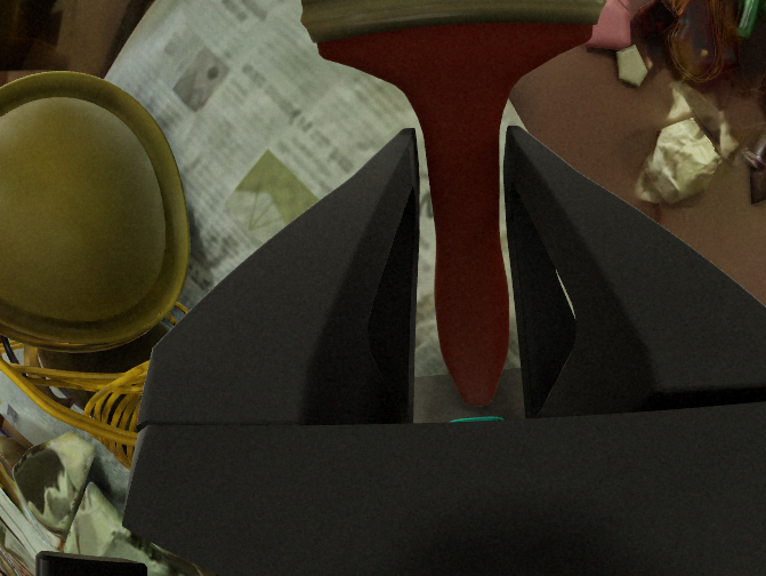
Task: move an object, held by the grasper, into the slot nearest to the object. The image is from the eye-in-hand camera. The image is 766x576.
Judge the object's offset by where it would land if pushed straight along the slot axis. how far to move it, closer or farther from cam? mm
closer, 11.1 mm
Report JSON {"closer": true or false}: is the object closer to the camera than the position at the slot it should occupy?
{"closer": false}
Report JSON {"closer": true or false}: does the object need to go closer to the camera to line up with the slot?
{"closer": true}
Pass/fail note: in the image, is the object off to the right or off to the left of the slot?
Off to the right
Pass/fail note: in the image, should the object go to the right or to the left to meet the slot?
To the left
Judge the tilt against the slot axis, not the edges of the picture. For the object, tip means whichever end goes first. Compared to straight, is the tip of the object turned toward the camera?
No
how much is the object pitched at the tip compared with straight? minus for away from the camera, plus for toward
-8.4°
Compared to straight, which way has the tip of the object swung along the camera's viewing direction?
Away from the camera
